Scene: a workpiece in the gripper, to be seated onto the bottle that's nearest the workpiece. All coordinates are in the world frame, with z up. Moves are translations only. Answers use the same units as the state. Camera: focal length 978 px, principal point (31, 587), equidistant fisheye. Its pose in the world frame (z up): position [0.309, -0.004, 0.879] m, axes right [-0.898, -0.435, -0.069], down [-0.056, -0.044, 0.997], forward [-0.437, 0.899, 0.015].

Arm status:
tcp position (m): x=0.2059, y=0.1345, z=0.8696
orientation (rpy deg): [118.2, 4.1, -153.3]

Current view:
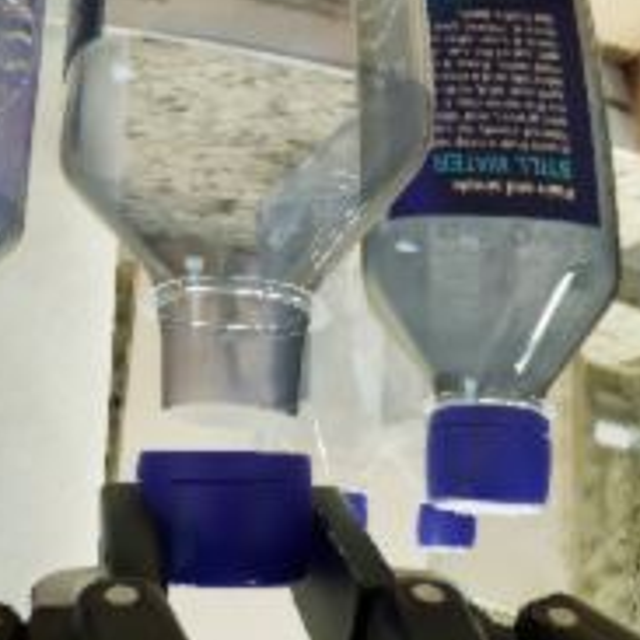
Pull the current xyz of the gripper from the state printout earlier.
x=0.2059, y=0.1345, z=0.8696
